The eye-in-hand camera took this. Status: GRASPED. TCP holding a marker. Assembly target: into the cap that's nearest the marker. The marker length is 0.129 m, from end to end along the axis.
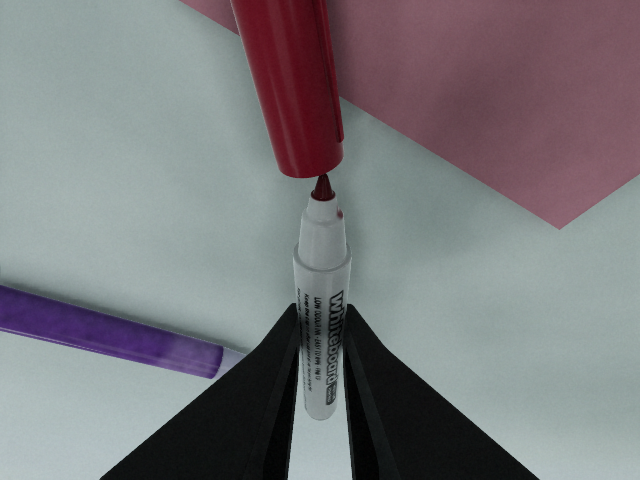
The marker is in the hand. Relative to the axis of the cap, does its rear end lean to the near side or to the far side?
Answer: Near side

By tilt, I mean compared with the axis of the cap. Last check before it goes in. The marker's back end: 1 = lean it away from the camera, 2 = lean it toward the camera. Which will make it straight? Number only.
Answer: 1

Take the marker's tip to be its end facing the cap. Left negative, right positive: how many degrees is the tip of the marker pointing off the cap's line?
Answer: 11°

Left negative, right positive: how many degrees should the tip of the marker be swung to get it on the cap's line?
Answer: -11°

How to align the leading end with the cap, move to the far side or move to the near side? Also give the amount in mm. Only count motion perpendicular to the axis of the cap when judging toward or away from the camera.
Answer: Far side, 3.3 mm
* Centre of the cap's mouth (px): [310, 158]
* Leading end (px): [323, 171]
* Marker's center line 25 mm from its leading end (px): [322, 251]
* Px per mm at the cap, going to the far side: 2.3
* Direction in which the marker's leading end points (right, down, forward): [0.01, -0.75, -0.66]
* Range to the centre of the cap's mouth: 7.7 cm
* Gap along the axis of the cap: 1.9 mm
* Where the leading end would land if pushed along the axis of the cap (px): [322, 164]
